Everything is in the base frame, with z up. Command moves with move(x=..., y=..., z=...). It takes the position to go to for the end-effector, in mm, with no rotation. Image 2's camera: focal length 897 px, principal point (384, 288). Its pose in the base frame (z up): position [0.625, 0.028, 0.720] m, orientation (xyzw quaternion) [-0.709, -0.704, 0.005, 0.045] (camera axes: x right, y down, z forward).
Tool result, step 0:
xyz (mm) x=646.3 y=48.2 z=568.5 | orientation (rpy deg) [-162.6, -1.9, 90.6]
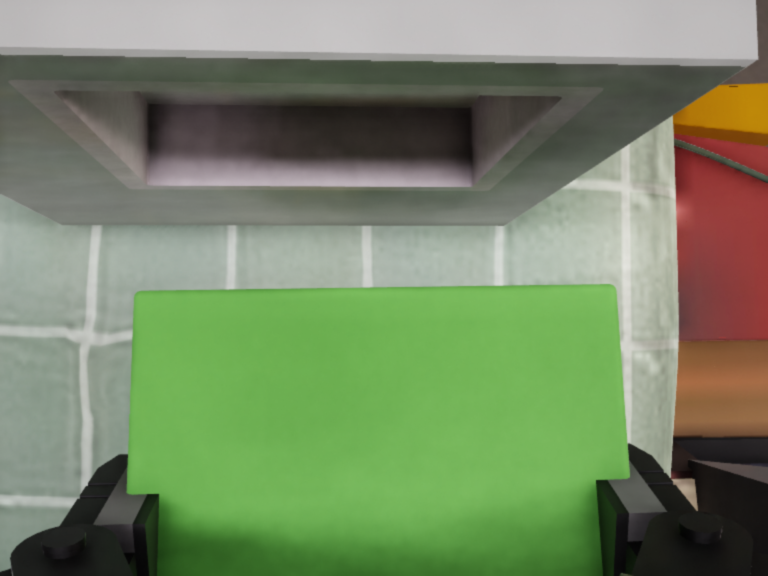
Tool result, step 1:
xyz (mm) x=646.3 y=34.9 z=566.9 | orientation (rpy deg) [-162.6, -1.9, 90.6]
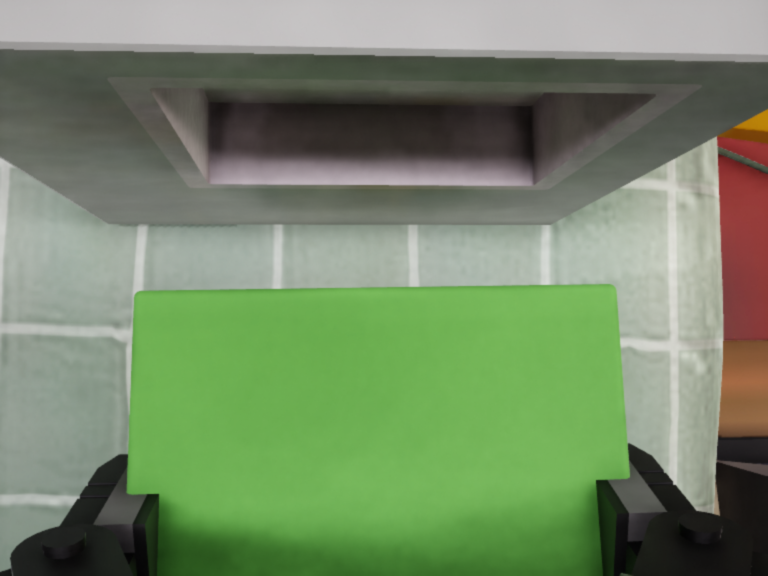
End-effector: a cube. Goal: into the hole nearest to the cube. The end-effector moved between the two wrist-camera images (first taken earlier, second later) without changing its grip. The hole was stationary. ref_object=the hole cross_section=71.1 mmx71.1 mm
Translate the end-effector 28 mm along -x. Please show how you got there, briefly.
Now at x=646.3 y=34.9 z=566.9
Move by x=-28.0 y=0.0 z=0.0
x: 646.3 - 28.0 = 618.3
y: 34.9 + 0.0 = 34.9
z: 566.9 + 0.0 = 566.9
=> move(x=618.3, y=34.9, z=566.9)
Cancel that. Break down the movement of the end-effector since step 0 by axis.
x=0.0 y=-13.3 z=-1.6
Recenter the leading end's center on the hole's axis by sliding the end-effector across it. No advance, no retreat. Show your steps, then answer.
Now at x=646.3 y=34.9 z=566.9
Move by x=0.0 y=2.9 z=6.1
x: 646.3 + 0.0 = 646.3
y: 34.9 + 2.9 = 37.8
z: 566.9 + 6.1 = 573.0
=> move(x=646.3, y=37.8, z=573.0)
